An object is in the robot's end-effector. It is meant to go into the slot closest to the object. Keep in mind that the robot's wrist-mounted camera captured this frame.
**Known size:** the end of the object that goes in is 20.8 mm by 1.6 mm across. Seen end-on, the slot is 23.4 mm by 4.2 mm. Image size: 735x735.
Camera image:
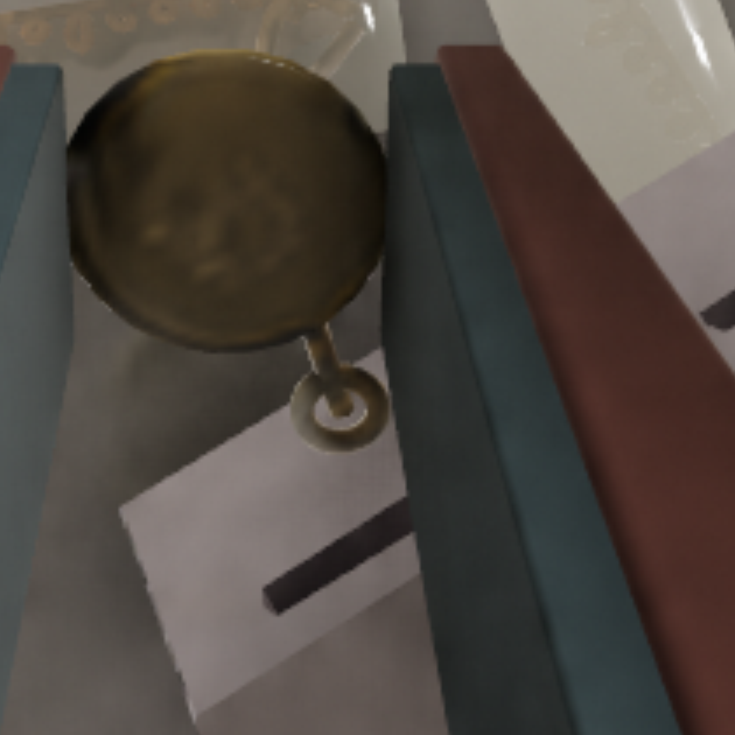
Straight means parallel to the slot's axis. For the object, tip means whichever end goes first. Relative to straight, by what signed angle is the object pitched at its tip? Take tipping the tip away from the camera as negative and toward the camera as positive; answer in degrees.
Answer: -4°
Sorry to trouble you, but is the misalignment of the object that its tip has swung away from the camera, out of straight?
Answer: Yes
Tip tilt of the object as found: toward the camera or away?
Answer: As found, the tip is tilted 4° away from the camera.
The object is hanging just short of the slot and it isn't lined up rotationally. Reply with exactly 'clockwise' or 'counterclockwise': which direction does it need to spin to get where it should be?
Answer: counterclockwise
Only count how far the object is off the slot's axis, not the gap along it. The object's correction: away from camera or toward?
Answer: Away from the camera.
